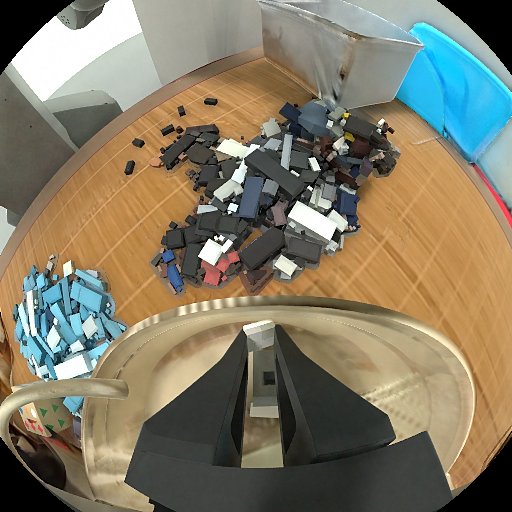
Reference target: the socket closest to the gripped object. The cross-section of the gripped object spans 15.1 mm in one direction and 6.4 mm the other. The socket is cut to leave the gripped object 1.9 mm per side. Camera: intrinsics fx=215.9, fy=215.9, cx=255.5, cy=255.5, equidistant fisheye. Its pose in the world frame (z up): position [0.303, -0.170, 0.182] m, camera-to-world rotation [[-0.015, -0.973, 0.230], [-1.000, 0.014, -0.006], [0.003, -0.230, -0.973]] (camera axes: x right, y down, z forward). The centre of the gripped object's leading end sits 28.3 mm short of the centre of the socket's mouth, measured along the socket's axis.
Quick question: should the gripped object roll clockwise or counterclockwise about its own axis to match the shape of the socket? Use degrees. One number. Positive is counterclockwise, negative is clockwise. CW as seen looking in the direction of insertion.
-20

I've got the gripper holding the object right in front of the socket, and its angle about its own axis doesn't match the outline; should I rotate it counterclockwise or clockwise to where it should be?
Rotate it 20° clockwise.

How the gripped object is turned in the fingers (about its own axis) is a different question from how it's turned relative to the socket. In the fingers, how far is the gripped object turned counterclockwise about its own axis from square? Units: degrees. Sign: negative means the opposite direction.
+20

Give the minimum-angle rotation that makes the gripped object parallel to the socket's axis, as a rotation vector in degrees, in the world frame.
[0, 9, 0]

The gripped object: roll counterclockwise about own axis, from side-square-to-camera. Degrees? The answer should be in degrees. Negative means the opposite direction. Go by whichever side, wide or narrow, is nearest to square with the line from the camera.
+20

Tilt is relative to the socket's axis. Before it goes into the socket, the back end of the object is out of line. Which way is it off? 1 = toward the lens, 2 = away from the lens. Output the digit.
1

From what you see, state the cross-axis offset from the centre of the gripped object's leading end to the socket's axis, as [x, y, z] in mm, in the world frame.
[-1.7, -11.7, 2.4]

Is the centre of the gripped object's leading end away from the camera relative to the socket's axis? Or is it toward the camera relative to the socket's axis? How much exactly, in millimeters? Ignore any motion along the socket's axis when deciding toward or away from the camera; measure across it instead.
away, 1.9 mm

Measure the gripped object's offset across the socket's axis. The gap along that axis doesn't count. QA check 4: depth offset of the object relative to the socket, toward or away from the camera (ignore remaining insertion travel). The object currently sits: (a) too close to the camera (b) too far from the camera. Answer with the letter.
b

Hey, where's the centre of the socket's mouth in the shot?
[278, 377]

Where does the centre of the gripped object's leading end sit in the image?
[259, 344]

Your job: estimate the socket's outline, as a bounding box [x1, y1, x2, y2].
[263, 370, 295, 384]

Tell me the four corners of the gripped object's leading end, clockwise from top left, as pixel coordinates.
[244, 343], [270, 335], [274, 344], [248, 352]

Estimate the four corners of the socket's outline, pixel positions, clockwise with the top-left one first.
[263, 371], [293, 370], [295, 383], [263, 384]

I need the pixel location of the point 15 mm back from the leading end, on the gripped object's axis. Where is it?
[259, 326]

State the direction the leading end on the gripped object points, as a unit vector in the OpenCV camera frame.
[0.02, 0.85, 0.52]
